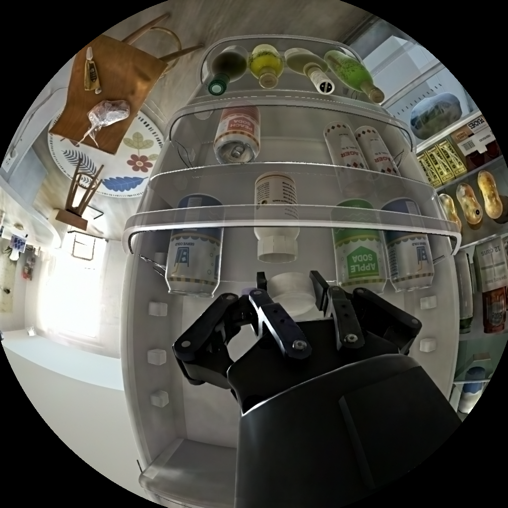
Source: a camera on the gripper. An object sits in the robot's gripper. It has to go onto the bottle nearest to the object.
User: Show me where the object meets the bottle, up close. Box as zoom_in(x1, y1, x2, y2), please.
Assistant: zoom_in(220, 200, 350, 330)
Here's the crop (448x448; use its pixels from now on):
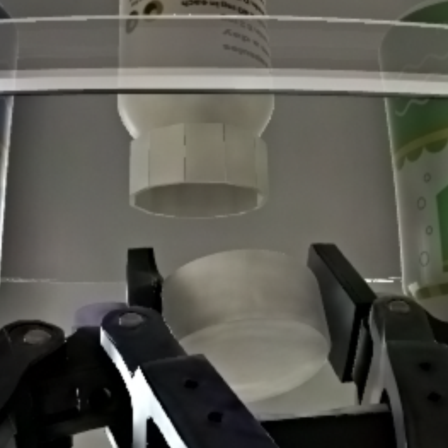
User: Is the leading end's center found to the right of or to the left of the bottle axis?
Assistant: right
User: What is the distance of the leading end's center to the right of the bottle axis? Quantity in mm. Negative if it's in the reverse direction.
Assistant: 10
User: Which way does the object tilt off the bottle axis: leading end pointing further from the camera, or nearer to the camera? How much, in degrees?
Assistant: further, 29°
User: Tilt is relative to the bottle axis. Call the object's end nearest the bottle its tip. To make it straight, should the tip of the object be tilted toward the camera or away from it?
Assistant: The tip should be tilted 29° toward the camera.
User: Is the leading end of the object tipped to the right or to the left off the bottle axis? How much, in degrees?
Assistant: left, 6°
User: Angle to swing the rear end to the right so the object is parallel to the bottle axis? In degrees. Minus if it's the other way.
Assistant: -6
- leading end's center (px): (234, 303)
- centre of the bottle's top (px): (198, 202)
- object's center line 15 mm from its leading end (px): (241, 353)
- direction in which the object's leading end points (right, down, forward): [-0.01, -0.70, 0.72]
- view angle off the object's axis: 56°
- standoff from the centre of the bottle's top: 27 mm
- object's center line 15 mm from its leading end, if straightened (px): (234, 361)
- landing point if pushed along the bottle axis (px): (233, 200)
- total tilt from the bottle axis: 30°
